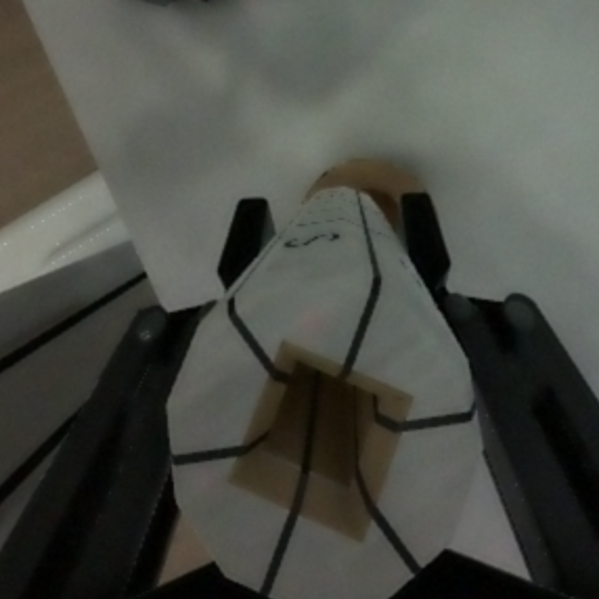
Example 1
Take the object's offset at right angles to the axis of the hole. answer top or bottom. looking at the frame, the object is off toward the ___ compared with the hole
top
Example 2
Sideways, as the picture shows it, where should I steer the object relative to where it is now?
Further right
